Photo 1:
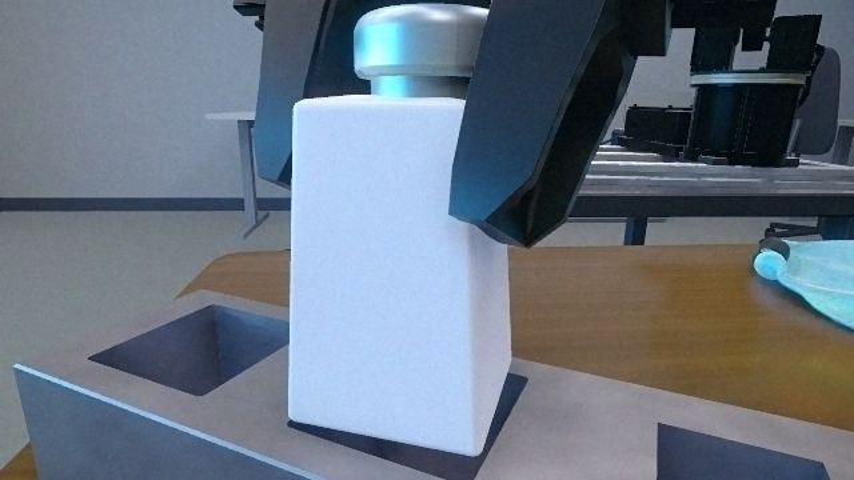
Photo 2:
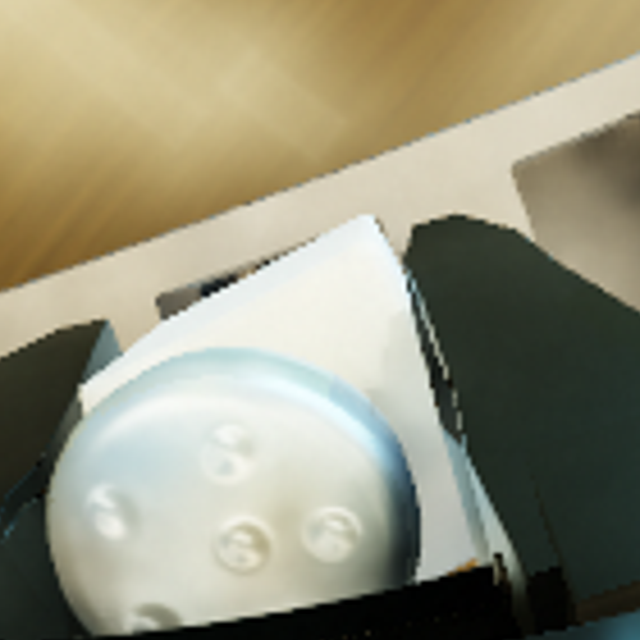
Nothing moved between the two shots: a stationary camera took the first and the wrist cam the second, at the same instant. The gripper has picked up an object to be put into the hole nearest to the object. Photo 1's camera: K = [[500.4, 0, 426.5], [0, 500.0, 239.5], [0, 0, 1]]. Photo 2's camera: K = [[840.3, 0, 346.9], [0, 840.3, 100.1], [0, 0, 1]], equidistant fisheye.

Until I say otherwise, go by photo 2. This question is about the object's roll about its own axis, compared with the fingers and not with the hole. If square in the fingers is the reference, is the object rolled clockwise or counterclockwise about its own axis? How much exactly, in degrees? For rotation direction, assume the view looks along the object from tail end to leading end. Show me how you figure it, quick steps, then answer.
Across its leading end, its midline runs from (211, 431) to (427, 316)
Square in the fingers, that would run from (199, 404) to (438, 343)
So it's rolled about 14° counterclockwise
Answer: 14° counterclockwise
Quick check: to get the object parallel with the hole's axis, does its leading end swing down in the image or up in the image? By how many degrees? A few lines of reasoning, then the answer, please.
Leading end at (318, 376)
50 mm back along its center line: (301, 471)
If it were straight, that would be at (291, 462)
The difference has a component of 9.1 px down in the image
At about 11.09 px/mm, that's 9.1 / 11.09 = 0.8 mm
Its tail end leans asin(0.8 / 50) = 1° that way, so its leading end points up in the image
Answer: 1° down
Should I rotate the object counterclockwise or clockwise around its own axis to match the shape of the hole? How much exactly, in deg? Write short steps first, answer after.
Across its leading end, its midline runs from (211, 431) to (427, 316)
Matched to the hole, that would run from (203, 415) to (435, 332)
So it's rolled about 8° counterclockwise
Answer: 8° clockwise
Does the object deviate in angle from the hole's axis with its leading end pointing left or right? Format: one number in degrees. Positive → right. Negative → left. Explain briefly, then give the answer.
Leading end at (318, 376)
50 mm back along its center line: (301, 471)
If it were straight, that would be at (291, 462)
The difference has a component of 9.6 px right
At about 11.81 px/mm, that's 9.6 / 11.81 = 0.8 mm
Its tail end leans asin(0.8 / 50) = 1° that way, so its leading end points left
Answer: -1
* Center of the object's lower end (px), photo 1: (411, 388)
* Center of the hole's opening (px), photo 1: (417, 399)
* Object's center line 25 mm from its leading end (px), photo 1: (412, 269)
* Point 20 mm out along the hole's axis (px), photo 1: (418, 305)
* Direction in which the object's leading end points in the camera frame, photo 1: [-0.01, 0.97, 0.25]
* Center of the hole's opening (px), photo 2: (304, 370)
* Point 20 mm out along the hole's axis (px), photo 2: (293, 394)
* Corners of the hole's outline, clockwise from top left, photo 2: (147, 297), (377, 213), (463, 437), (233, 517)
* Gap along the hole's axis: 1.2 mm
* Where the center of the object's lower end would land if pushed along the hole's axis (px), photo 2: (318, 374)
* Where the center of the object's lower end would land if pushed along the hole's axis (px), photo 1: (411, 393)
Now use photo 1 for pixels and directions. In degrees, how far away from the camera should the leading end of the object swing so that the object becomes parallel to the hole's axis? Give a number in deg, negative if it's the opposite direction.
1
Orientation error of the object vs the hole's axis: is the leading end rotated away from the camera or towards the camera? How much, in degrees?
1° towards
